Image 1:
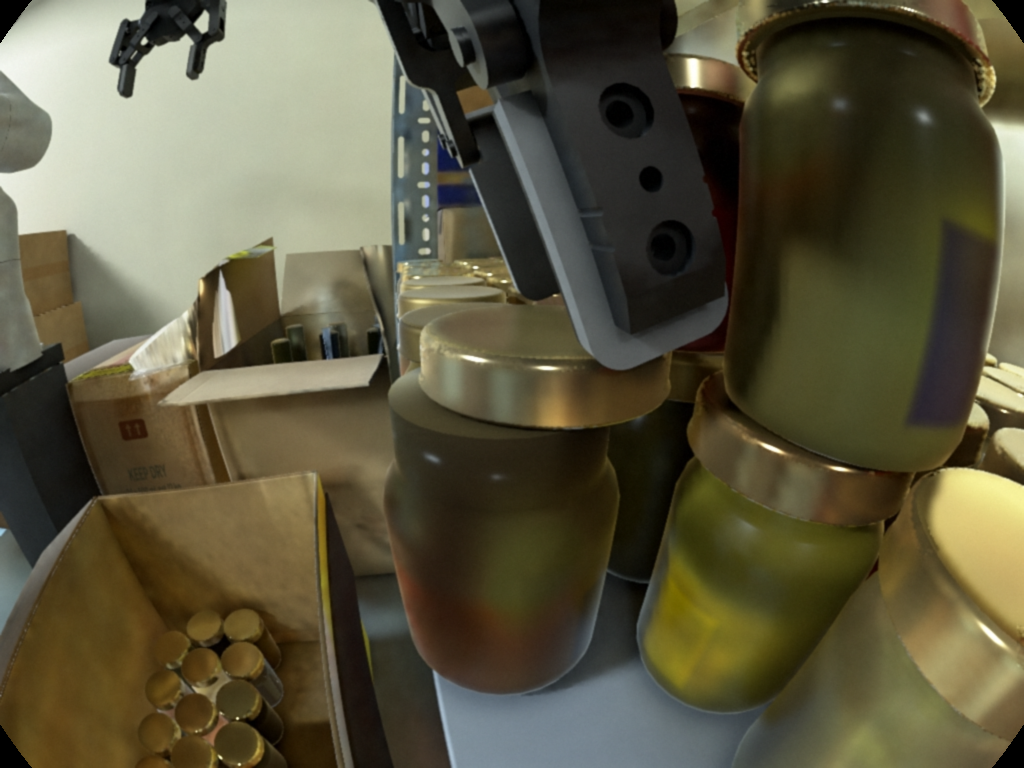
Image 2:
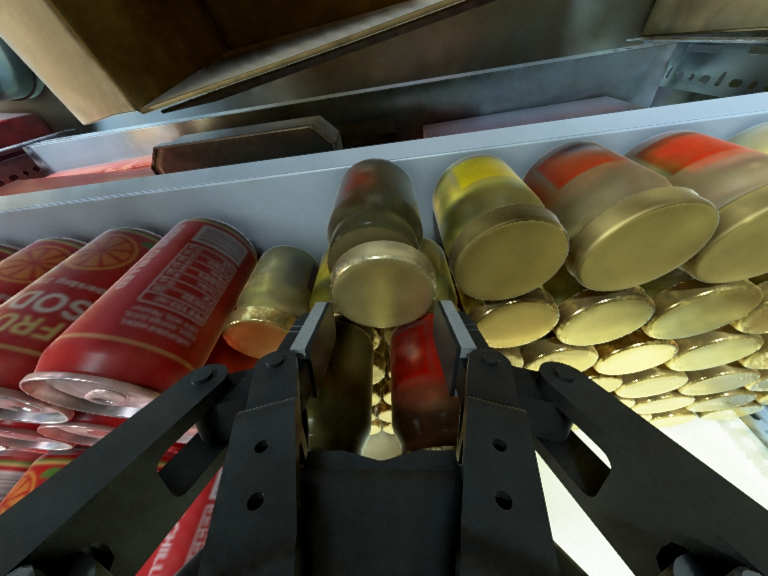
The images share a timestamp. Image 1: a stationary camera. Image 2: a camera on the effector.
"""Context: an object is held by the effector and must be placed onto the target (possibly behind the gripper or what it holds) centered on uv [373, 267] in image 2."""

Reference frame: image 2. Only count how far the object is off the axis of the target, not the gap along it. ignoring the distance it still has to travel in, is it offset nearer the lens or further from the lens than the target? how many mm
further from the lens, 9.5 mm
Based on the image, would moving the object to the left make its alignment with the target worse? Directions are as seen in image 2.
No
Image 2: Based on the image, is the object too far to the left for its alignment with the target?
No
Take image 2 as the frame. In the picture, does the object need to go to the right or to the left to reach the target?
It needs to go to the left.
